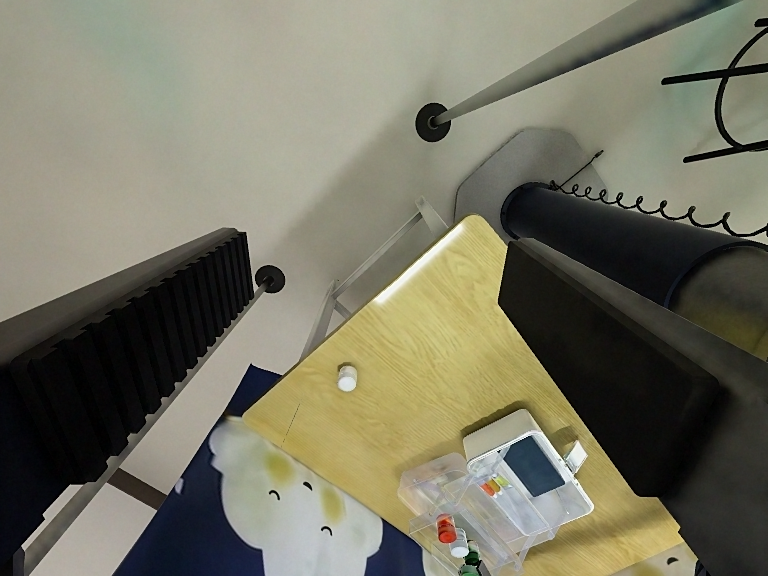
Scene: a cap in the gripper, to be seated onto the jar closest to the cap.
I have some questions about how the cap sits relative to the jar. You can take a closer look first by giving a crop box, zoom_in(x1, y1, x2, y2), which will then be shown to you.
zoom_in(410, 476, 510, 576)
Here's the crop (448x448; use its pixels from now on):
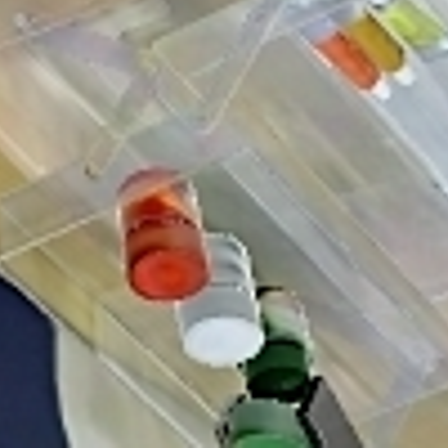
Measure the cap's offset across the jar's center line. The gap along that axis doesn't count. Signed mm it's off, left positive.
6 mm
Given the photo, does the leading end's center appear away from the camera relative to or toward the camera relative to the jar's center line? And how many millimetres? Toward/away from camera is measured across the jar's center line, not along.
Can't tell exactly from this view: somewhere between 17 mm toward and 3 mm toward. I'd look again from closer, or from another side.
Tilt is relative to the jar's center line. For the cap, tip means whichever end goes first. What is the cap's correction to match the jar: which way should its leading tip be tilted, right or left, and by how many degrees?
Left, 11 degrees
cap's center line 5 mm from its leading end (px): (272, 433)
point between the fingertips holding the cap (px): (270, 406)
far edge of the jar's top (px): (284, 406)
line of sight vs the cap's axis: 69 deg
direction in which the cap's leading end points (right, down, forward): [0.17, -0.49, 0.85]
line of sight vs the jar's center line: 63 deg
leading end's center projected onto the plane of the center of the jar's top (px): (264, 380)
